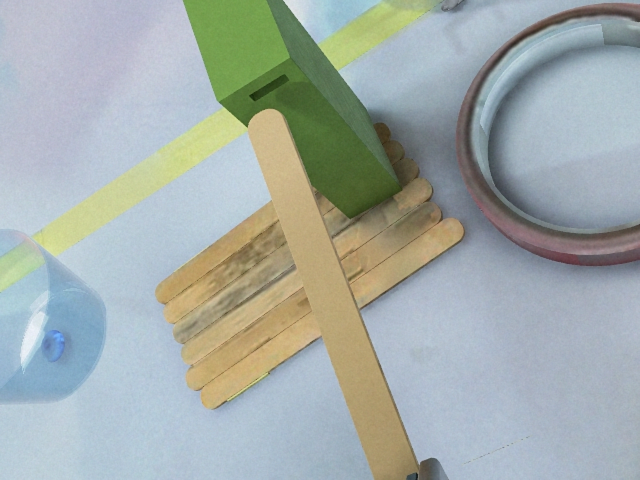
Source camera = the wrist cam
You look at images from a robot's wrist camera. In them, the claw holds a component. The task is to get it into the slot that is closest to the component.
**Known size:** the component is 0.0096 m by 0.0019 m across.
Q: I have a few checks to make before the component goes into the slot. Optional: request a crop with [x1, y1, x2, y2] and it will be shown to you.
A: [160, 0, 460, 300]
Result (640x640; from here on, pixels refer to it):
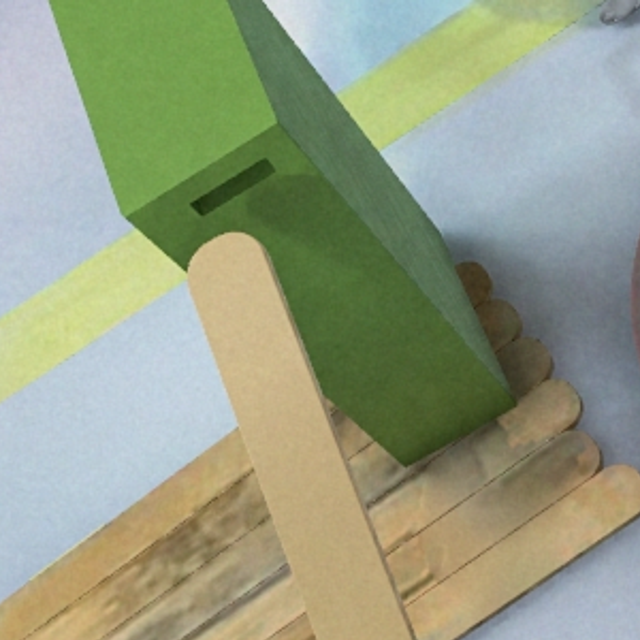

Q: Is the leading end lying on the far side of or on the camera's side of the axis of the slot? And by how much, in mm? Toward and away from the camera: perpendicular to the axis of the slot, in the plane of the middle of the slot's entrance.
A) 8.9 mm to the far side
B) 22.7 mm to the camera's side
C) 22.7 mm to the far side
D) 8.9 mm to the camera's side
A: D

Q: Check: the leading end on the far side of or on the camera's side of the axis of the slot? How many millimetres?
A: Camera's side, 8.9 mm

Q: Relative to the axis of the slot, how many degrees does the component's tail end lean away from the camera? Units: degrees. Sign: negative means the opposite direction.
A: 11

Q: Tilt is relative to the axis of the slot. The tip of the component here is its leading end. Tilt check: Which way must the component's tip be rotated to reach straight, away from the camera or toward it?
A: The tip must be rotated 11° away from the camera.

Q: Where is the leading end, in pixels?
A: (216, 240)

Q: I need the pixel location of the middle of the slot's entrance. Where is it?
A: (233, 187)

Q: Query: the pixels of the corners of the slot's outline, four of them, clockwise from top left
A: (188, 204), (265, 157), (277, 170), (202, 217)

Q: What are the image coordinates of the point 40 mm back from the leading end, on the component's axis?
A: (339, 568)

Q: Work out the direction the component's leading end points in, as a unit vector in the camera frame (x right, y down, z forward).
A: [-0.34, -0.90, 0.28]

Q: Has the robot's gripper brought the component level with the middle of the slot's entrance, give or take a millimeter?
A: No

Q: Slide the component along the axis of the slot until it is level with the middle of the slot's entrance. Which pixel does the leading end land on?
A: (183, 152)
